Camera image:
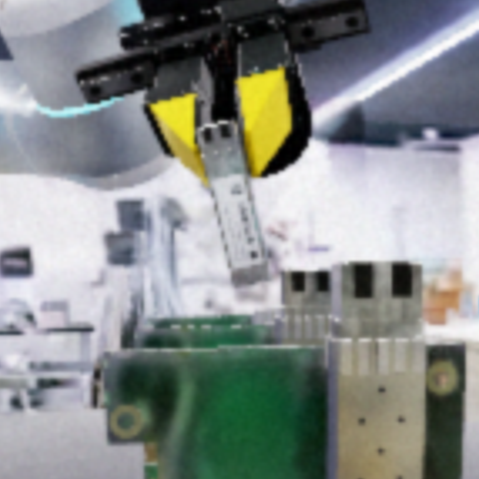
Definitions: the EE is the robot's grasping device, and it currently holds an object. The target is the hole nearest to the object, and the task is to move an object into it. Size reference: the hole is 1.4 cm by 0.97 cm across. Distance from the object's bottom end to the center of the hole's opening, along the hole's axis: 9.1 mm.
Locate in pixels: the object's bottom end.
(253, 283)

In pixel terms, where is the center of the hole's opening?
(276, 308)

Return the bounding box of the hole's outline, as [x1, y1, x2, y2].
[255, 308, 297, 309]

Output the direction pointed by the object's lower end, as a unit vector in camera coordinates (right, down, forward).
[0.23, 0.96, 0.14]

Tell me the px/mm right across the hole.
2.8

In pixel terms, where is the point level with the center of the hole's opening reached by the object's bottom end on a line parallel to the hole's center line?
(254, 309)

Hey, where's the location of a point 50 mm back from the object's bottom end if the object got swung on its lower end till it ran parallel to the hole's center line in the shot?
(248, 142)

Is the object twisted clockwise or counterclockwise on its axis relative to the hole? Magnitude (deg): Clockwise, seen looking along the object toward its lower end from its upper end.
Unclear from this view: probably between 34° clockwise and 7° counterclockwise. I'd look again from closer, or from another side.

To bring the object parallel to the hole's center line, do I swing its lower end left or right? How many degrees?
left, 11°

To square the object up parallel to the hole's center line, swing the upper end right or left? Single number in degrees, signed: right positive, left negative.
11

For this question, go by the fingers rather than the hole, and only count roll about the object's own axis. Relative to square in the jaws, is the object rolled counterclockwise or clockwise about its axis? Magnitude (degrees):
Can't tell exactly from this view: probably between 13° clockwise and 27° counterclockwise. A closer look or another angle would help.

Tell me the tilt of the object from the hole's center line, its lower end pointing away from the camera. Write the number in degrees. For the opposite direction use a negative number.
4
